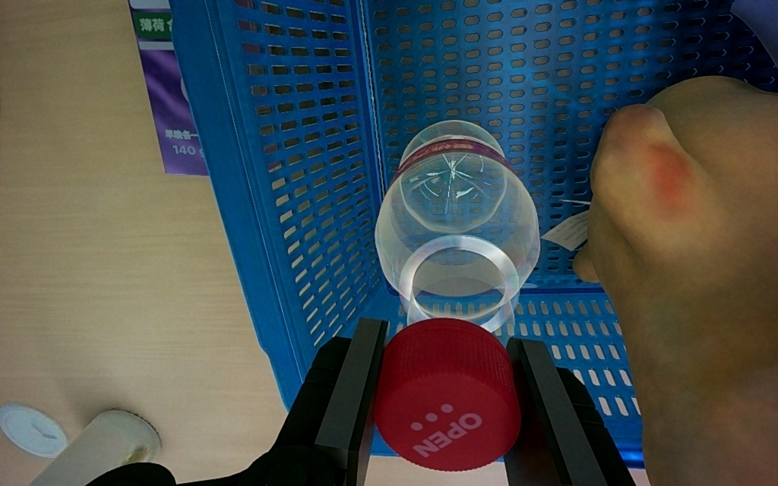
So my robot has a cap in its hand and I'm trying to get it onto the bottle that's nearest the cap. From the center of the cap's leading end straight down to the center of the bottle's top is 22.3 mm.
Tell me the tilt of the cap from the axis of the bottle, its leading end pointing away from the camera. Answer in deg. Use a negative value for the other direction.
-1.2

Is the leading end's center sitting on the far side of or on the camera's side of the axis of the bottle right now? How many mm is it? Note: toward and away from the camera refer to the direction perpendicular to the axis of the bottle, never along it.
7.2 mm to the far side

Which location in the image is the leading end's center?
[444, 370]

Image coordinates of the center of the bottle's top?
[458, 291]

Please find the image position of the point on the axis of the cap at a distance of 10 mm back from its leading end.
[445, 405]

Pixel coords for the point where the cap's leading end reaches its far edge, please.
[446, 416]

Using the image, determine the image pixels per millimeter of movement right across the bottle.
3.8

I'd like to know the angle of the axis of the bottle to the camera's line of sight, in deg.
30.7

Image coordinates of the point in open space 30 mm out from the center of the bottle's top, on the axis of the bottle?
[462, 369]

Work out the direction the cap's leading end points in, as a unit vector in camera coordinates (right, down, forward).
[0.12, -0.42, 0.90]

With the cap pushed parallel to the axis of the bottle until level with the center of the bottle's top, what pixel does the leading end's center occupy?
[445, 314]

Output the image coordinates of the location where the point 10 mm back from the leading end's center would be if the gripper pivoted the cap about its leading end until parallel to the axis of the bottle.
[444, 404]

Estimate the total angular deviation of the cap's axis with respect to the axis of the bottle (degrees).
1.4
